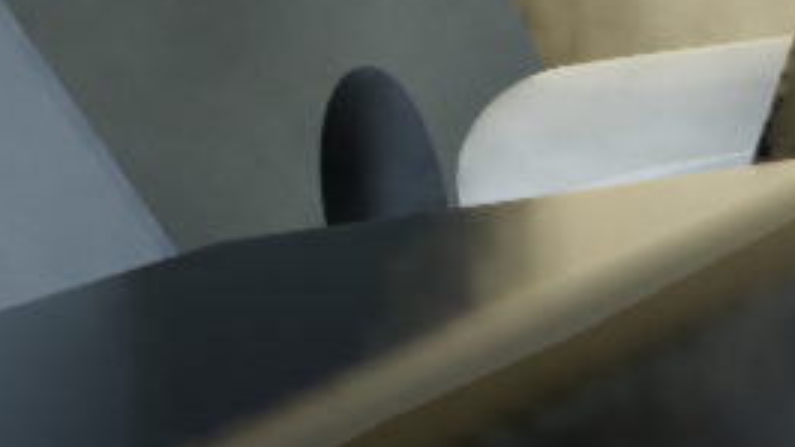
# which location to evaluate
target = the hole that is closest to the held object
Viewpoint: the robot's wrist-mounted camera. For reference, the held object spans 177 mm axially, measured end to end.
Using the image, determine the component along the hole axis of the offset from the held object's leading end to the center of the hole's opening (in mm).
8.9
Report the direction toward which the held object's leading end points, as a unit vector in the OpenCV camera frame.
[-0.88, 0.17, 0.45]
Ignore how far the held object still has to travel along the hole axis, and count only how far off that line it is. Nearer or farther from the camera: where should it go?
farther
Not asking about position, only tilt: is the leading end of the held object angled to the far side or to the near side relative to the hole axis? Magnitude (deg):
8 degrees to the far side
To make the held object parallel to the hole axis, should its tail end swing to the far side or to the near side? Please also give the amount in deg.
8 degrees to the far side
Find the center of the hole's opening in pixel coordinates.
(388, 204)
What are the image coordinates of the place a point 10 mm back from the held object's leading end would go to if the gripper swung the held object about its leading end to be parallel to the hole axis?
(622, 169)
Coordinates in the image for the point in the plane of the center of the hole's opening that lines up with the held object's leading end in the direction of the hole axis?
(344, 214)
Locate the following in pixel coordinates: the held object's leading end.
(472, 193)
